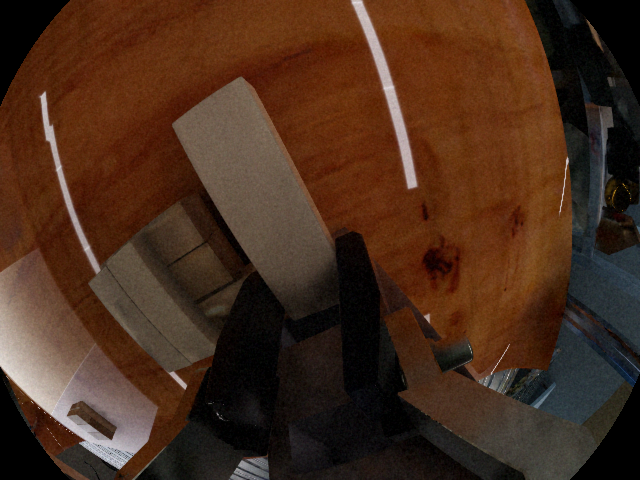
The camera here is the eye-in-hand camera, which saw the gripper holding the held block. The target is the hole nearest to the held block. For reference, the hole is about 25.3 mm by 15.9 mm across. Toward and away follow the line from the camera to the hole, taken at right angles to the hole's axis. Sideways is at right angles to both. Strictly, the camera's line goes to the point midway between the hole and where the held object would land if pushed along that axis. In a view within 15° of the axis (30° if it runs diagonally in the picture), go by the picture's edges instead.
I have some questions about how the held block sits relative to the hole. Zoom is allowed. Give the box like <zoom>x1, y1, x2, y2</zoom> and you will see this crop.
<zoom>170, 80, 540, 450</zoom>
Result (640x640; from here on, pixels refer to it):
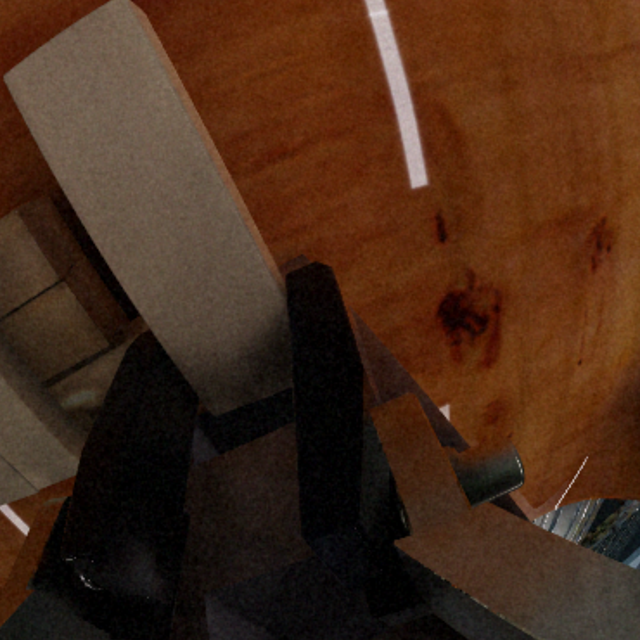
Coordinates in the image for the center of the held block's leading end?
[264, 376]
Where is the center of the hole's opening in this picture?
[243, 417]
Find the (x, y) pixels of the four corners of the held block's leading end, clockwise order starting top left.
[216, 375], [311, 335], [323, 375], [213, 418]
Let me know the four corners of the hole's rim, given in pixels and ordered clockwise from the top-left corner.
[191, 418], [288, 372], [306, 415], [193, 465]
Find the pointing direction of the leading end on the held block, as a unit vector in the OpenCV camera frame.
[0.43, 0.82, 0.38]
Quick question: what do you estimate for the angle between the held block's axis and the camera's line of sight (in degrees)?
55°
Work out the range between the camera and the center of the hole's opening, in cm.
9.0 cm
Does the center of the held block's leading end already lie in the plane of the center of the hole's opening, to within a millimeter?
No
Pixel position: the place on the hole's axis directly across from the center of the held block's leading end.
[231, 400]
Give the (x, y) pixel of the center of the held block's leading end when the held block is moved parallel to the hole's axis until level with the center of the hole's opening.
[275, 393]
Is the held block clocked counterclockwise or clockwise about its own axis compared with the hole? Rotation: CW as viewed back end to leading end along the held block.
Clockwise
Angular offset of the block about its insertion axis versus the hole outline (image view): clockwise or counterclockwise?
clockwise
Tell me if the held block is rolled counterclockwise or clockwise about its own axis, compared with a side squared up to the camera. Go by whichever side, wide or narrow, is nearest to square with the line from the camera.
Clockwise
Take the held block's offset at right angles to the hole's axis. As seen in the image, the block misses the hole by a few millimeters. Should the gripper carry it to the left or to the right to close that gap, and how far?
To the left, 9 mm
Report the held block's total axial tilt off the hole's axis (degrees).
1°
